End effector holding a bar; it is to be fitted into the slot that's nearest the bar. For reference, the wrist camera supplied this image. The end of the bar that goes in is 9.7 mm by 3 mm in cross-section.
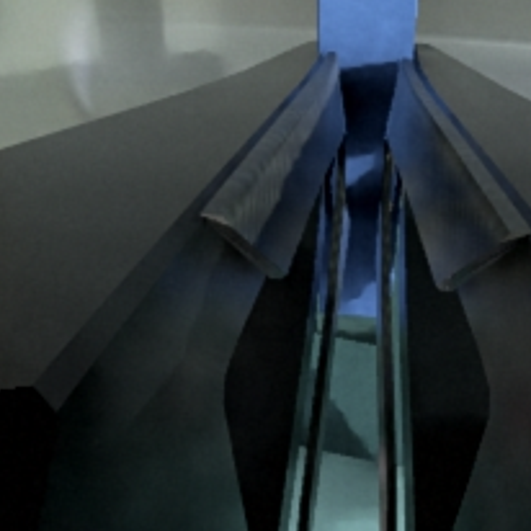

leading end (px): (354, 308)
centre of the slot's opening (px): (350, 330)
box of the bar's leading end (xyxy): [319, 298, 389, 317]
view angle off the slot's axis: 41 degrees
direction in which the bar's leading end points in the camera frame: [-0.02, 0.82, 0.57]
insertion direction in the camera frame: [-0.03, 0.83, 0.56]
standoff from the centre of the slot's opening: 7.2 mm
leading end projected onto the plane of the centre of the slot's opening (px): (352, 342)
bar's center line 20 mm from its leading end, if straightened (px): (363, 192)
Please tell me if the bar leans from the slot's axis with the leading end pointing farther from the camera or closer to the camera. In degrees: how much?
1 degree farther
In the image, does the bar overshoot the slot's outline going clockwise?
No.
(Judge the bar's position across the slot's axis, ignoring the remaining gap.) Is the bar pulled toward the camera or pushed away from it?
pulled
